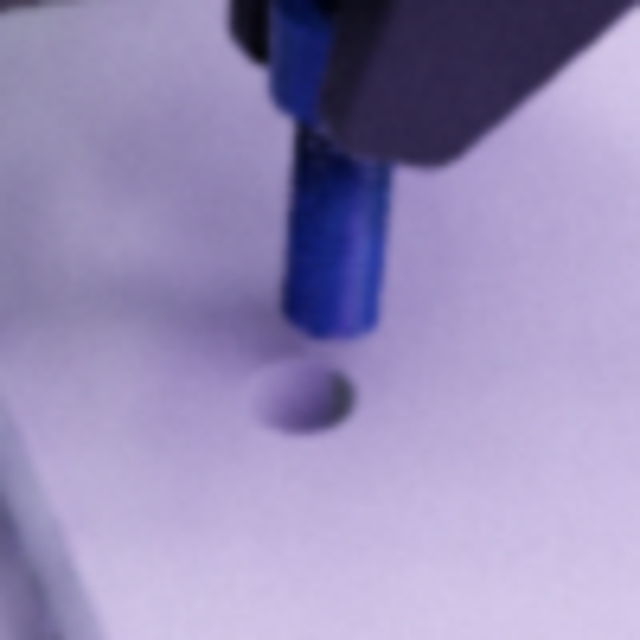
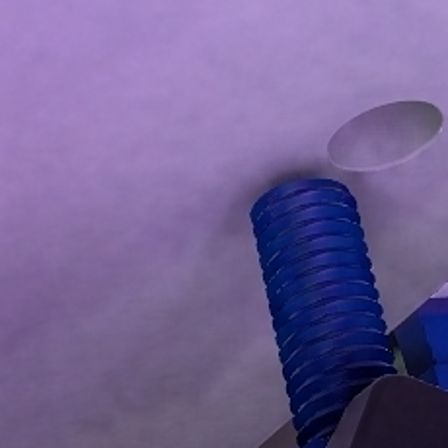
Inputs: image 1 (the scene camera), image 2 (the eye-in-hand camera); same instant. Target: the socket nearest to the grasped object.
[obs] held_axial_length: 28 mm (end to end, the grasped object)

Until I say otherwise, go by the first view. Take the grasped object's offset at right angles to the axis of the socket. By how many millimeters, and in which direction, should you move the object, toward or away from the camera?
7 mm toward the camera

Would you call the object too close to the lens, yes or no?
No

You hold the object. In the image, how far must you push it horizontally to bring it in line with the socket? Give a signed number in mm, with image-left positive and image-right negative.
+2 mm

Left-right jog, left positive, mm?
2 mm

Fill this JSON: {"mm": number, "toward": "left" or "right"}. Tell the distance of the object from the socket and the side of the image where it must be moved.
{"mm": 2, "toward": "left"}

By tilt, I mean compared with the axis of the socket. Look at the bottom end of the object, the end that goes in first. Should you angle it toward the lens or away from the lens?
away

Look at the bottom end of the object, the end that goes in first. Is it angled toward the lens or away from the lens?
toward

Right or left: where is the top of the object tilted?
right
